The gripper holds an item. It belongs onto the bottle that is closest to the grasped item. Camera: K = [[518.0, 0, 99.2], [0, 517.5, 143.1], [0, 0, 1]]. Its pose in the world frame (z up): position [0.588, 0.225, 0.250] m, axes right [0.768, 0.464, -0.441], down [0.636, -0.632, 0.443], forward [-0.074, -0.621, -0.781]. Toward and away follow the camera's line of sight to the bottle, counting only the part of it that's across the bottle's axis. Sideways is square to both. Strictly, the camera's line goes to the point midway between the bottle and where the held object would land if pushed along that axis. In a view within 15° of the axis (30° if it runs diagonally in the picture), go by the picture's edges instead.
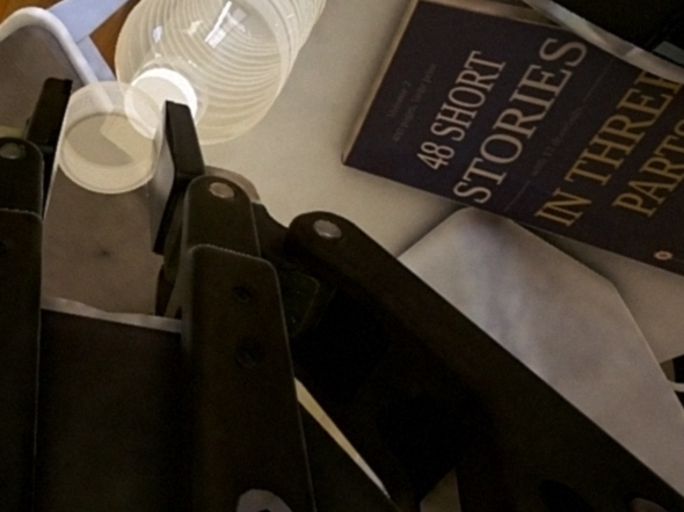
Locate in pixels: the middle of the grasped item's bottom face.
(110, 127)

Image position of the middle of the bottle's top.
(156, 109)

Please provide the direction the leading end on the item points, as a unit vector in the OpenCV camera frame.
[0.07, -0.58, 0.81]

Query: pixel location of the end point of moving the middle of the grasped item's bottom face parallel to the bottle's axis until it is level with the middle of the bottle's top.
(150, 88)

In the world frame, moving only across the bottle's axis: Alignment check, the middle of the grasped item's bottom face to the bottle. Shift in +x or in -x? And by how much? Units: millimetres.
5.2 mm +x

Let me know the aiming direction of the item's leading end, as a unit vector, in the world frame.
[-0.38, -0.11, -0.92]

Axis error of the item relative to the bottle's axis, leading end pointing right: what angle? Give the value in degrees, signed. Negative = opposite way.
-21.4

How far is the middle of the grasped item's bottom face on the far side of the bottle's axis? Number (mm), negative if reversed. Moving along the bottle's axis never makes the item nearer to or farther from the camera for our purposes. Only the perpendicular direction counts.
-3.8

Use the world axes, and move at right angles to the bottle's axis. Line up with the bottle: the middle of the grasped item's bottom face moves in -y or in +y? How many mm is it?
4.3 mm -y

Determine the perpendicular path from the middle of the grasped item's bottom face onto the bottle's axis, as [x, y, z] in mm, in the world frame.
[5.2, -4.3, 0.0]
